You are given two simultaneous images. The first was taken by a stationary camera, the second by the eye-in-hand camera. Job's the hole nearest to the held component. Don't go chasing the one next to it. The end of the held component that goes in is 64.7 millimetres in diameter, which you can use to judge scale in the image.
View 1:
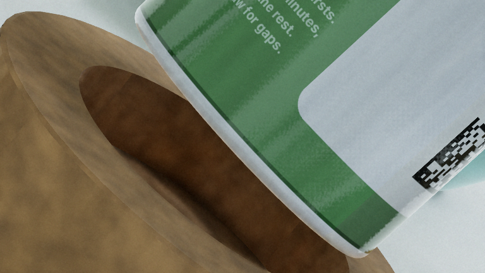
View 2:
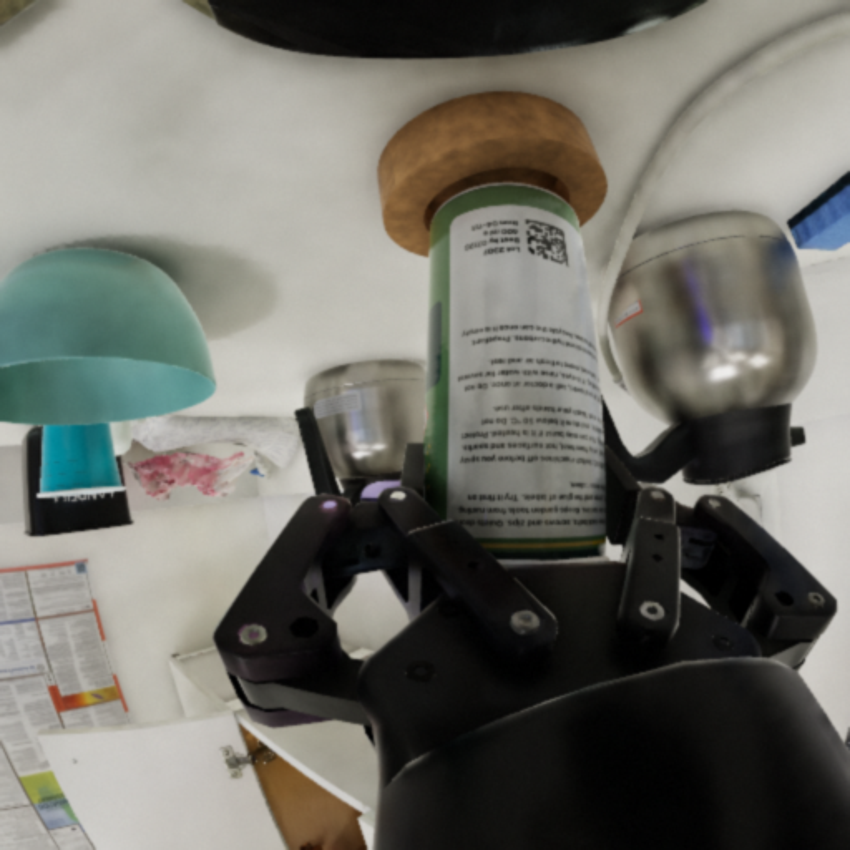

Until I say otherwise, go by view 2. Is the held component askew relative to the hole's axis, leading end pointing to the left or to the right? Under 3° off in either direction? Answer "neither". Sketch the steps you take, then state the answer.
Leading end at (504, 229)
50 mm back along its center line: (510, 332)
If it were straight, that would be at (528, 337)
The difference has a component of 16.4 px to the left
At about 2.51 px/mm, that's 16.4 / 2.51 = 6.5 mm
Its back end leans asin(6.5 / 50) = 7° that way, so its leading end points to the right
So: right

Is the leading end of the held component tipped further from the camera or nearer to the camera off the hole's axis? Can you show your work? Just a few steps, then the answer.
If it were straight, the held component would be seen about 62° from end-on
It's seen about 52° from end-on
Its back end leans 62 - 52 = 10° nearer to the camera, so its leading end points further from the camera
So: further
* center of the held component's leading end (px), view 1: (244, 139)
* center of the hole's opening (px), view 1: (216, 175)
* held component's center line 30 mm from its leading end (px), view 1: (359, 33)
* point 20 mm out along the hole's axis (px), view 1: (279, 97)
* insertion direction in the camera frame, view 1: [-0.61, 0.75, 0.26]
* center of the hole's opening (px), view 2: (497, 211)
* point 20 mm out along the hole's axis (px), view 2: (507, 250)
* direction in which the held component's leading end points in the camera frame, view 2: [0.03, -0.98, 0.21]
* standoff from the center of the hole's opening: 9.4 mm
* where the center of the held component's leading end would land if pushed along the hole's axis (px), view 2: (500, 211)
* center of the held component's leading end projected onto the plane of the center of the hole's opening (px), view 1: (214, 175)
